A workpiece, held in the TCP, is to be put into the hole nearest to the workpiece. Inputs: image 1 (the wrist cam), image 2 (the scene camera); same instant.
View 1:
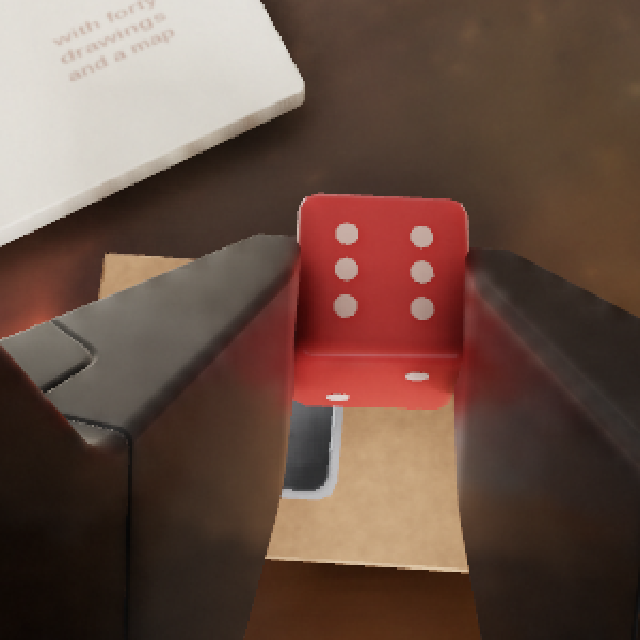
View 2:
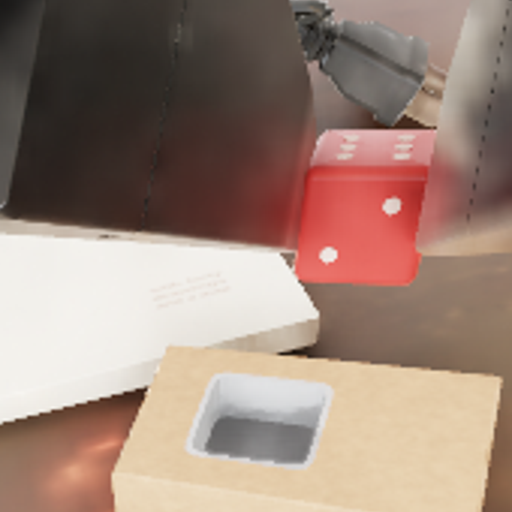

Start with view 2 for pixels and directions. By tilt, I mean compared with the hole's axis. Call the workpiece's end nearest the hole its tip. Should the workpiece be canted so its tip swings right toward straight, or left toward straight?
Right
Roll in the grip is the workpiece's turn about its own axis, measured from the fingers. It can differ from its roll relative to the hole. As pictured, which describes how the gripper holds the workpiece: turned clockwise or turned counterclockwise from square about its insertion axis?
It's held turned counterclockwise from square.
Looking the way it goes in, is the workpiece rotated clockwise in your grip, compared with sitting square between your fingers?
No
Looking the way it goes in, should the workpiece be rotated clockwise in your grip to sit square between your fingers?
Yes
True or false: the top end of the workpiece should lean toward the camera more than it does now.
True
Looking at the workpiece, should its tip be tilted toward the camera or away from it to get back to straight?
away
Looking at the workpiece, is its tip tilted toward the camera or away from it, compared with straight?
toward
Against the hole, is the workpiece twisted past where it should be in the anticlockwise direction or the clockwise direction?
anticlockwise
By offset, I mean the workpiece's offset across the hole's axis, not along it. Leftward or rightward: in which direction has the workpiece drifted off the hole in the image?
Rightward
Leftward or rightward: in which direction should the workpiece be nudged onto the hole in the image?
Leftward
